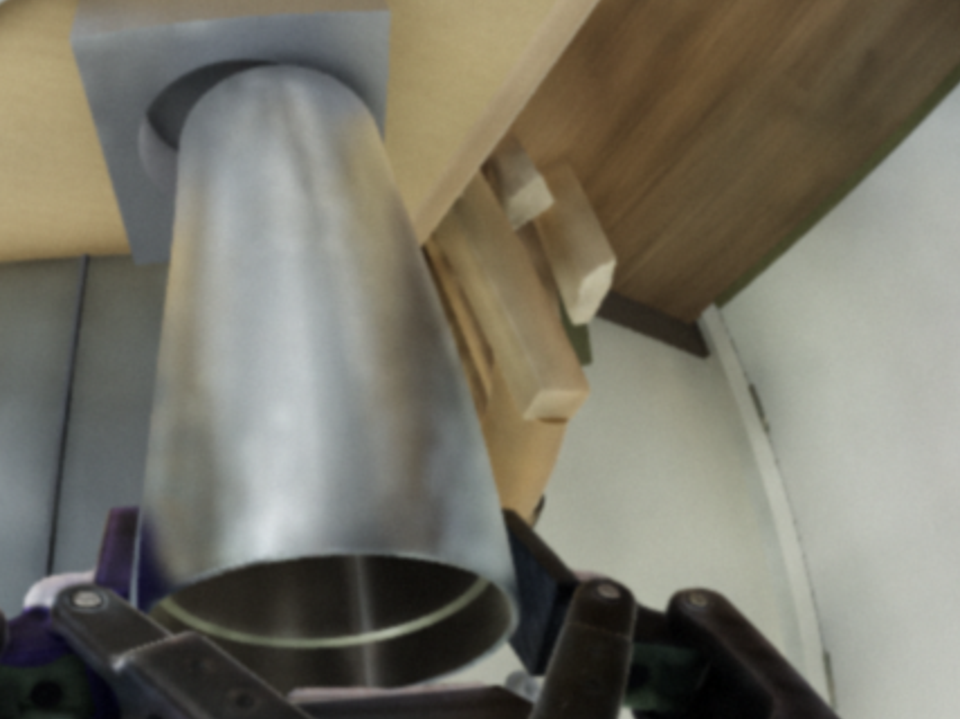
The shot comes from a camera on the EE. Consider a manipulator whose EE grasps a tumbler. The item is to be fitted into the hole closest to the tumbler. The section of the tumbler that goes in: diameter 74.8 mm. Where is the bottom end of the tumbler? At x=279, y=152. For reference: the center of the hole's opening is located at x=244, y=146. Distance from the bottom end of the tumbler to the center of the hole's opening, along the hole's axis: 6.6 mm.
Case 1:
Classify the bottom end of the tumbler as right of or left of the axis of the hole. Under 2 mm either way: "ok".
right

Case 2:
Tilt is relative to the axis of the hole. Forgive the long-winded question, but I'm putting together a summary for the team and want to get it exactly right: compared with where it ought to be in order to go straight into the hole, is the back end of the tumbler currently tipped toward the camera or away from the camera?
Toward

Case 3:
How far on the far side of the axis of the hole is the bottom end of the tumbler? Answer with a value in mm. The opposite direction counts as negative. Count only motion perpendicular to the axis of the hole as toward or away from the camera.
-0.9
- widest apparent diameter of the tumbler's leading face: 197 px
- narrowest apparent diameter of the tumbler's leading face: 166 px
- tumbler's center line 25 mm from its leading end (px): x=285, y=187
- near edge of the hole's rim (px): x=231, y=60
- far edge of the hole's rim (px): x=253, y=220
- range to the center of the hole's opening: 28.9 cm
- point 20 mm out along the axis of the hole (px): x=246, y=179
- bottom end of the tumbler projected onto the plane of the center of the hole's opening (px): x=278, y=142
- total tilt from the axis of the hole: 8°
